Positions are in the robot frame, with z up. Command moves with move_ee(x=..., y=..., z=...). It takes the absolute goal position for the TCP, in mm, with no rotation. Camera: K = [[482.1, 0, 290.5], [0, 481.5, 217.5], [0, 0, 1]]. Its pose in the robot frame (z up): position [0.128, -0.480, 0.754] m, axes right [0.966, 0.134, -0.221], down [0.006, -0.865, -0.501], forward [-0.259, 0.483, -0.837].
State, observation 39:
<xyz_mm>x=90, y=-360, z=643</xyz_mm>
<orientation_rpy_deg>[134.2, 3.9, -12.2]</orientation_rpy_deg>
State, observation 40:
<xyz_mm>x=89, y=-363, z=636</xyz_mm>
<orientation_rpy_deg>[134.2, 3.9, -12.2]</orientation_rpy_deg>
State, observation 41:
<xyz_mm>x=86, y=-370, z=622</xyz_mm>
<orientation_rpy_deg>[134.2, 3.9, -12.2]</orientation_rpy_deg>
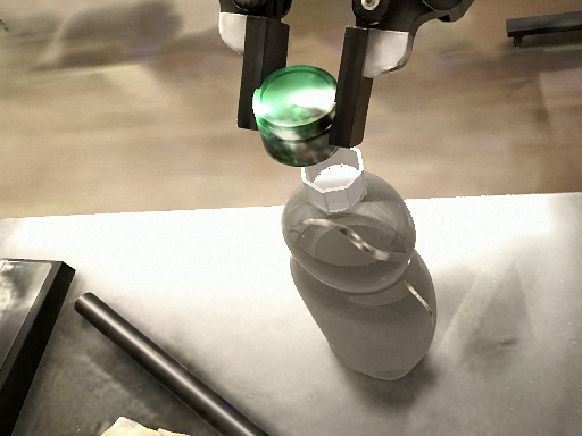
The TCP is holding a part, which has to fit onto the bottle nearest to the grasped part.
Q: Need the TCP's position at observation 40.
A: x=89, y=-363, z=636

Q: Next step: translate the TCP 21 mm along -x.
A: move_ee(x=65, y=-370, z=622)
